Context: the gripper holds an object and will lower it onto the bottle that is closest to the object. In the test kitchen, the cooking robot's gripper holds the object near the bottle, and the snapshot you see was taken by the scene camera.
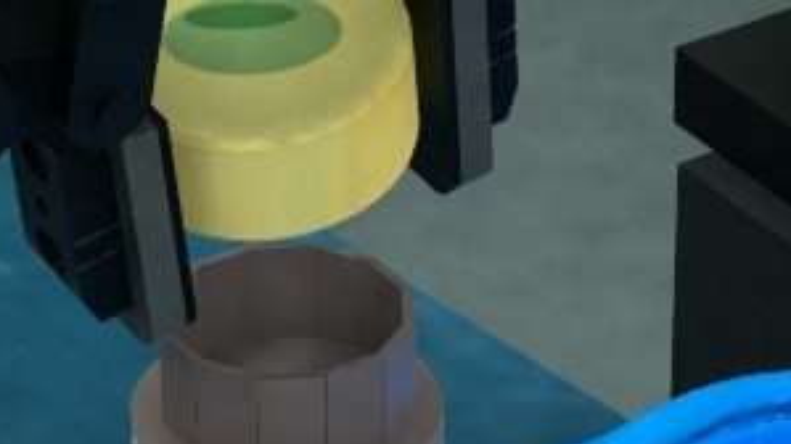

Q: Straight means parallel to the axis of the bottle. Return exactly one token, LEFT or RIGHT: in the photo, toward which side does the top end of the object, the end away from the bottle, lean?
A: LEFT

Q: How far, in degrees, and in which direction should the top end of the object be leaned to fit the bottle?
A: 4° to the right

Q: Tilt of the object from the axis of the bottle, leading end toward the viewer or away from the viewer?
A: Away

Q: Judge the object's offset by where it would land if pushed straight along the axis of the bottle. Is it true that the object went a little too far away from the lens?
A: No

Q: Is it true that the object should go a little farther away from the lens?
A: Yes
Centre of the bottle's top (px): (287, 309)
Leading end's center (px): (263, 138)
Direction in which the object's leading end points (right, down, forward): [0.06, 0.70, 0.71]
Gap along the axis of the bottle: 27 mm
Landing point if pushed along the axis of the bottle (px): (266, 317)
